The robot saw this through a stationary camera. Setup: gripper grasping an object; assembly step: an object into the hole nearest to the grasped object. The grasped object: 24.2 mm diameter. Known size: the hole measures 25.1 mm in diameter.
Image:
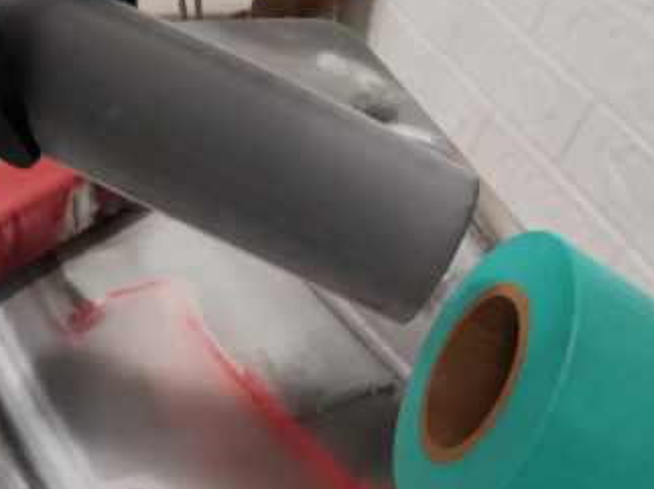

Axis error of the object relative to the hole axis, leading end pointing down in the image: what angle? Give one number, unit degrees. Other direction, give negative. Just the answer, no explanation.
-1

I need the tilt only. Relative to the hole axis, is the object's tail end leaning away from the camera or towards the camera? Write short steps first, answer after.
If it were straight, the object would be seen about 74° from end-on
It's seen about 78° from end-on
Its tail end leans 78 - 74 = 4° away from the camera, so its leading end points towards the camera
Answer: away
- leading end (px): (435, 248)
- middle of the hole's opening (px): (468, 370)
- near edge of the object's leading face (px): (457, 250)
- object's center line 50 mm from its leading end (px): (127, 99)
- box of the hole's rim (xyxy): [425, 295, 519, 448]
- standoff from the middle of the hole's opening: 13.2 mm
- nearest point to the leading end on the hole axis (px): (392, 335)
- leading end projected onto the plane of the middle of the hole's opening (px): (508, 288)
